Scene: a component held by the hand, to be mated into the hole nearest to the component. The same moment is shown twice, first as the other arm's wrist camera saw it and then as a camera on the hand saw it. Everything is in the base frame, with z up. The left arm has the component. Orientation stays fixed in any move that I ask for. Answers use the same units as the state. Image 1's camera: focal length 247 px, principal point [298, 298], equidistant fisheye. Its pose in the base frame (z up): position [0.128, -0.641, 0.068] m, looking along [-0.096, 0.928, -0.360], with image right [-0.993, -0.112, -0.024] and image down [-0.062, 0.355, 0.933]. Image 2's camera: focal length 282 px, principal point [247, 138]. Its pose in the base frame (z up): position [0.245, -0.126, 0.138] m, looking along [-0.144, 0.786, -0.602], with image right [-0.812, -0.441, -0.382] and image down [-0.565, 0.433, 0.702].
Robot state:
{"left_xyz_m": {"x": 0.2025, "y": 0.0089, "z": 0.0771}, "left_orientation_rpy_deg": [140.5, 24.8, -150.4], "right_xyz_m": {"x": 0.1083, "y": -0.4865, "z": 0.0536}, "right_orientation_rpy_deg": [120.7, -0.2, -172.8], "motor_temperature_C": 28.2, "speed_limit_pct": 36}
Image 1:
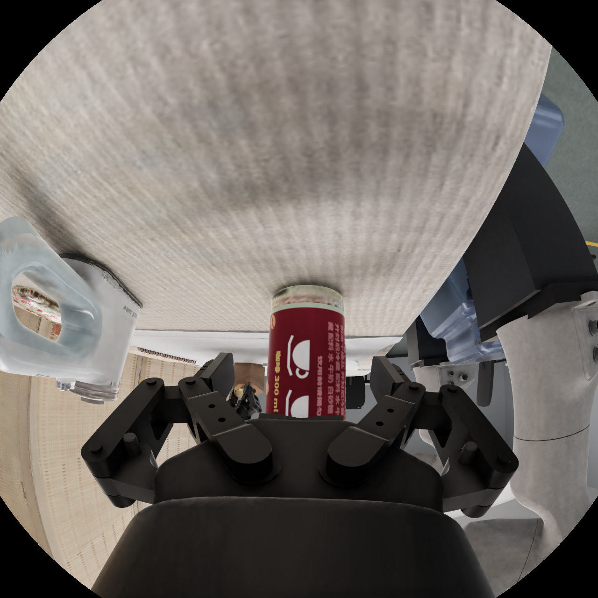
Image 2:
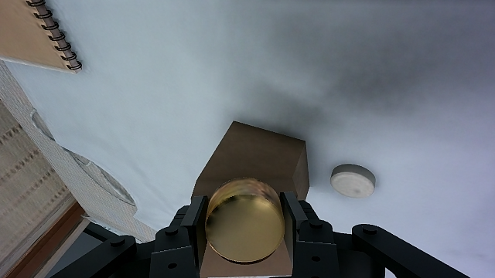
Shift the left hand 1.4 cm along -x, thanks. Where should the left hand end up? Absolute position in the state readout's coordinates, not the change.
{"x": 0.1885, "y": 0.0089, "z": 0.0771}
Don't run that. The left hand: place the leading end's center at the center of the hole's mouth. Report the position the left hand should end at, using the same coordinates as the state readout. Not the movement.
{"x": 0.1882, "y": 0.0294, "z": 0.0833}
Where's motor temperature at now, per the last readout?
28.2 C
